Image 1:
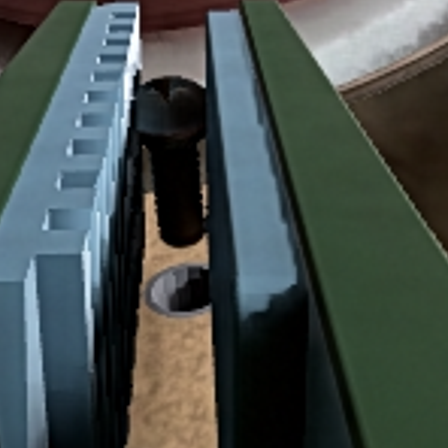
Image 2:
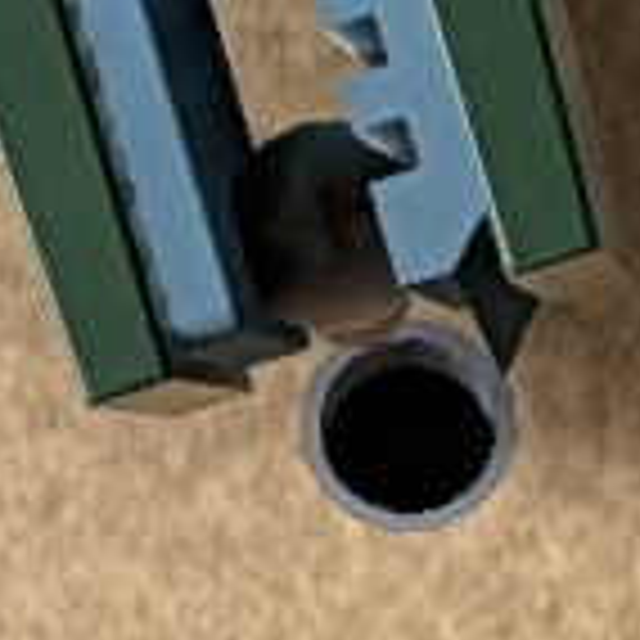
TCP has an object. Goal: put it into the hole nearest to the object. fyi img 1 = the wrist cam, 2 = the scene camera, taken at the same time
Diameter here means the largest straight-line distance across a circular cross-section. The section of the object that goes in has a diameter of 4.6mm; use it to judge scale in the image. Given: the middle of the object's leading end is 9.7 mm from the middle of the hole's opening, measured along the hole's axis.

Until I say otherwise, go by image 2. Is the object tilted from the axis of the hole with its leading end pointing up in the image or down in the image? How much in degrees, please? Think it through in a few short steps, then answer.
Leading end at (356, 297)
10 mm back along its center line: (338, 246)
If it were straight, that would be at (351, 263)
The difference has a component of 17.0 px up in the image
At about 24.95 px/mm, that's 17.0 / 24.95 = 0.7 mm
Its back end leans asin(0.7 / 10) = 4° that way, so its leading end points down in the image
Final answer: 4 degrees down

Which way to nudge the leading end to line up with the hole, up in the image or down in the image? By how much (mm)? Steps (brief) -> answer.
Leading end at (356, 297), hole at (407, 425)
Gap along the axis ≈ 9.7 mm
Pushed straight in, it lands at (361, 327)
Its miss has a component of 99.0 px up in the image
Scale that way ≈ 22.77 px/mm
Offset = 99.0 / 22.77 = 4.3 mm
Final answer: 4.3 mm down

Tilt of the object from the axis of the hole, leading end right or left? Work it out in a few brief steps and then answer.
Leading end at (356, 297)
10 mm back along its center line: (338, 246)
If it were straight, that would be at (351, 263)
The difference has a component of 13.5 px left
At about 25.34 px/mm, that's 13.5 / 25.34 = 0.5 mm
Its back end leans asin(0.5 / 10) = 3° that way, so its leading end points right
Final answer: right

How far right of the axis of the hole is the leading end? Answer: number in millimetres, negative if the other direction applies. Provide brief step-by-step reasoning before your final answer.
Leading end at (356, 297), hole at (407, 425)
Gap along the axis ≈ 9.7 mm
Pushed straight in, it lands at (361, 327)
Its miss has a component of 45.4 px left
Scale that way ≈ 23.09 px/mm
Offset = 45.4 / 23.09 = 2.0 mm
Final answer: -2.0
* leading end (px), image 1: (182, 234)
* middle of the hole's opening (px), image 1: (187, 288)
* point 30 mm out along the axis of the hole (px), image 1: (147, 21)
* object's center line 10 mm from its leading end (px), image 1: (172, 146)
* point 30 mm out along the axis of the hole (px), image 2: (400, 337)
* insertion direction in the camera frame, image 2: [0.13, 0.10, 0.99]
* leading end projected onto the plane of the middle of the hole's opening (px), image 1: (194, 316)

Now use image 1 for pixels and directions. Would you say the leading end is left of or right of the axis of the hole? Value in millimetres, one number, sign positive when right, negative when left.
+0.3

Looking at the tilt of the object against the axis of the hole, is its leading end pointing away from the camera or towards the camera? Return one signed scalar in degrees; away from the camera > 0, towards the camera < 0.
+5

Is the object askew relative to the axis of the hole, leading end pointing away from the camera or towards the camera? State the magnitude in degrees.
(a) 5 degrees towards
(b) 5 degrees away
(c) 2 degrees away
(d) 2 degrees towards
b

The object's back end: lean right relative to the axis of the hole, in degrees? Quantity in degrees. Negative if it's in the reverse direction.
+2

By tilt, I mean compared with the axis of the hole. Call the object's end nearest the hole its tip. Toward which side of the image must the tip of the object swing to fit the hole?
Right
